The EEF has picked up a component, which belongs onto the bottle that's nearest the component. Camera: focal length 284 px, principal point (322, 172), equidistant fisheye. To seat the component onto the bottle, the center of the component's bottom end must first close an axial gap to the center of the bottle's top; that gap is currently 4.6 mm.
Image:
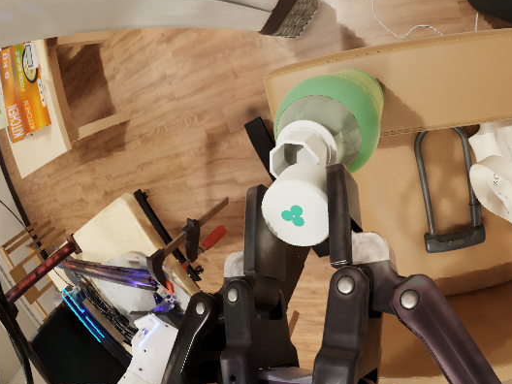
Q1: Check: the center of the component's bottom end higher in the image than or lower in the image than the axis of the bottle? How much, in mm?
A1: Lower, 11.2 mm

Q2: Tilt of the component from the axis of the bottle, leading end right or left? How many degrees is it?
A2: Left, 1 deg

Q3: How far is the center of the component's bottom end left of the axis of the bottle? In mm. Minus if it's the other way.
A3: -8.1

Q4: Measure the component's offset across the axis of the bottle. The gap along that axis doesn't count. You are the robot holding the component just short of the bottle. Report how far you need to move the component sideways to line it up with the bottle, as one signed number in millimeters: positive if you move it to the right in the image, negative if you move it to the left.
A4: -8.1 mm
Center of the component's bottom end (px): (308, 194)
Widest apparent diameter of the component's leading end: 68 px
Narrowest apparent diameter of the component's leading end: 58 px
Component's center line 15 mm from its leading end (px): (299, 211)
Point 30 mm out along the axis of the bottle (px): (266, 197)
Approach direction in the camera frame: [0.22, -0.39, 0.89]
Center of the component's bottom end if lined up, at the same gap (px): (289, 169)
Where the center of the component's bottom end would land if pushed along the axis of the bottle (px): (311, 189)
